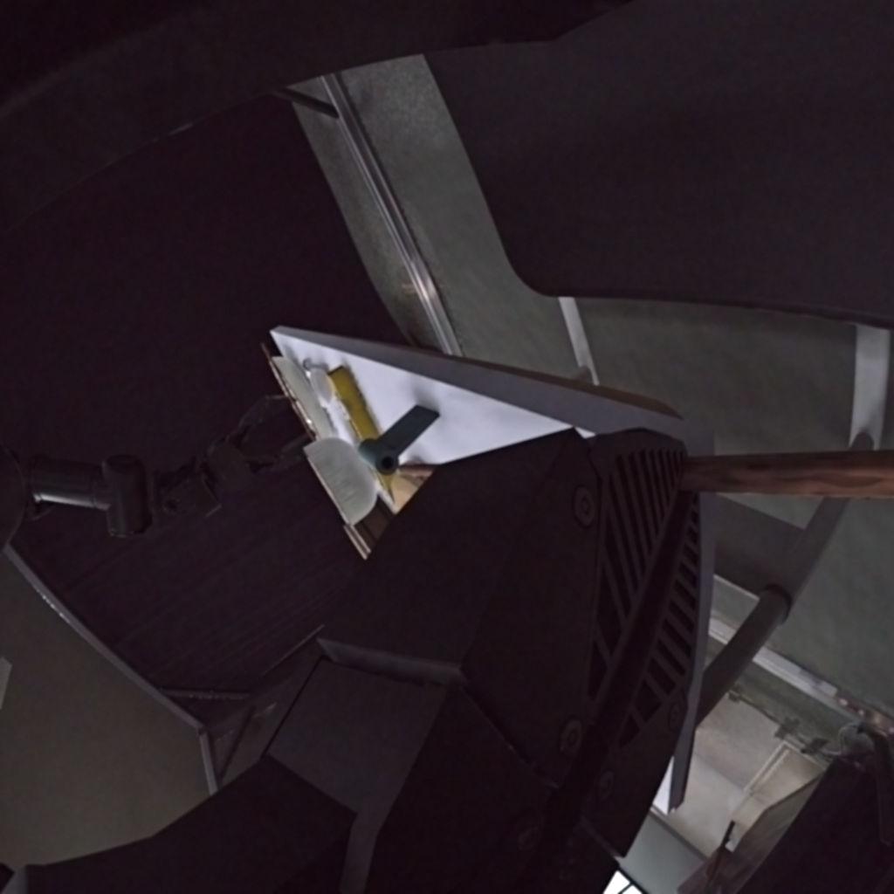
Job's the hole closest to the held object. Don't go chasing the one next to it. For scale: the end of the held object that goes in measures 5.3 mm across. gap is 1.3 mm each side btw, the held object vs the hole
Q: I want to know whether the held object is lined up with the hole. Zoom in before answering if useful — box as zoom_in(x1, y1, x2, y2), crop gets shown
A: zoom_in(350, 420, 450, 520)
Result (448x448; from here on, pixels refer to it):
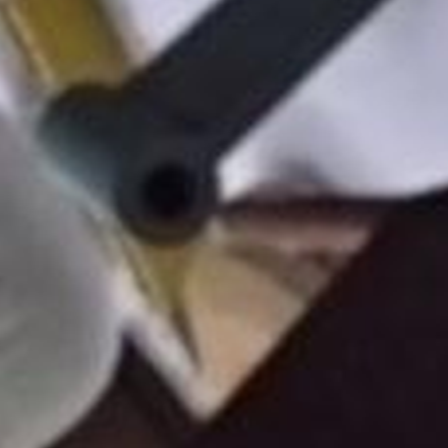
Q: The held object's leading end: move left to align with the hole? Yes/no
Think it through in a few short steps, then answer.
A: Leading end at (234, 217), hole at (168, 192)
Gap along the axis ≈ 30.4 mm
Pushed straight in, it lands at (140, 151)
Its miss has a component of 26.8 px left
Scale that way ≈ 7.8 px/mm
Offset = 26.8 / 7.8 = 3.4 mm
Final answer: no
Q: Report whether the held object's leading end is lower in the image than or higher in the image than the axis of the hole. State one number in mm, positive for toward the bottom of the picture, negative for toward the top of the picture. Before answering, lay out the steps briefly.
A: Leading end at (234, 217), hole at (168, 192)
Gap along the axis ≈ 30.4 mm
Pushed straight in, it lands at (140, 151)
Its miss has a component of 45.0 px toward the top of the picture
Scale that way ≈ 7.87 px/mm
Offset = 45.0 / 7.87 = 5.7 mm
Final answer: -5.7
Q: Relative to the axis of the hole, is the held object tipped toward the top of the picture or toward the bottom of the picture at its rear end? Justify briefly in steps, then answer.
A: Leading end at (234, 217)
30 mm back along its center line: (359, 221)
If it were straight, that would be at (353, 300)
The difference has a component of 74.7 px toward the top of the picture
At about 9.89 px/mm, that's 74.7 / 9.89 = 7.6 mm
Its rear end leans asin(7.6 / 30) = 15° that way, so its leading end points toward the bottom of the picture
Final answer: up
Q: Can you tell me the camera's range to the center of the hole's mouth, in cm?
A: 25.6 cm
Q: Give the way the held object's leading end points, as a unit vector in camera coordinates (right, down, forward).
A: [-0.48, 0.03, 0.88]
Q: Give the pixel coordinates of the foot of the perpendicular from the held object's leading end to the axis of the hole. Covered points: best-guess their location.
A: (265, 263)
